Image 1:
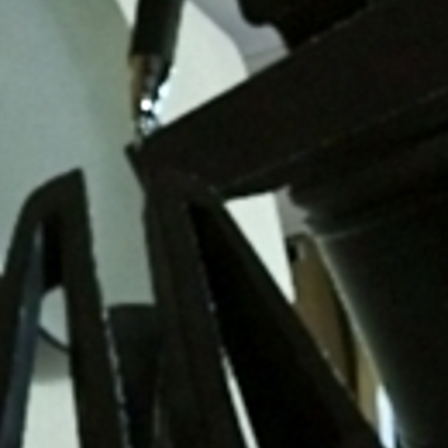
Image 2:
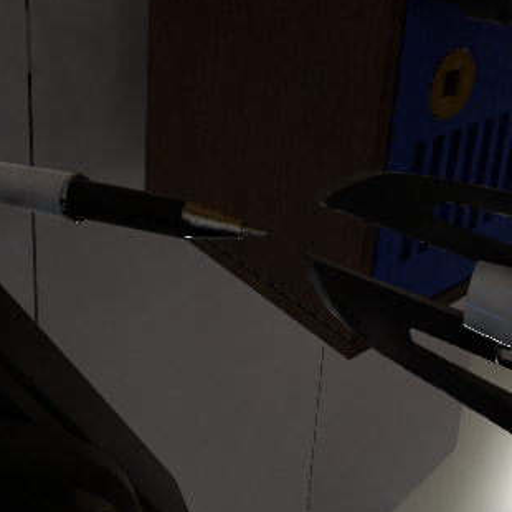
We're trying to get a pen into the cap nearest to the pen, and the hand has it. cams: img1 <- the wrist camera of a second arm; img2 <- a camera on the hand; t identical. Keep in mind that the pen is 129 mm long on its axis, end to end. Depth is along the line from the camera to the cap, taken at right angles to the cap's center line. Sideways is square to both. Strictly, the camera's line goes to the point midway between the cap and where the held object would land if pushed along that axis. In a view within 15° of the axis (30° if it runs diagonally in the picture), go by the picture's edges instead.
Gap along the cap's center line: 23 mm
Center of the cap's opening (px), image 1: [127, 314]
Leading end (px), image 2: [268, 235]
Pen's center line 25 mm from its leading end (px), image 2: [127, 207]
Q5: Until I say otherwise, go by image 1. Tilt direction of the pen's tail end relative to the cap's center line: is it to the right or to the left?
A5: Right
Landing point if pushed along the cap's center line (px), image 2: [463, 315]
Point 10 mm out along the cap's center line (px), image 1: [122, 235]
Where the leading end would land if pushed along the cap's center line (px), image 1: [149, 323]
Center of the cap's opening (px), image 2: [474, 292]
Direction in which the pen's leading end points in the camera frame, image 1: [-0.18, 0.88, -0.43]
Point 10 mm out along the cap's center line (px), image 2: [381, 256]
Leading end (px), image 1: [137, 150]
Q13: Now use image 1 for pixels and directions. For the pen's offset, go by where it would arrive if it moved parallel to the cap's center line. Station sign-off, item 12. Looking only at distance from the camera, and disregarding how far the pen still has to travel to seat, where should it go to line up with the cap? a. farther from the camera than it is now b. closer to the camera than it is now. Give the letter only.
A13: b
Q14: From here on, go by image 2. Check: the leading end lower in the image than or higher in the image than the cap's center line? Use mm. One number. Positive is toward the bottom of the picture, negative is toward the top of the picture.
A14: 3
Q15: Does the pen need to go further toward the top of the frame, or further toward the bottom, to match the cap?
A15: Further toward the top
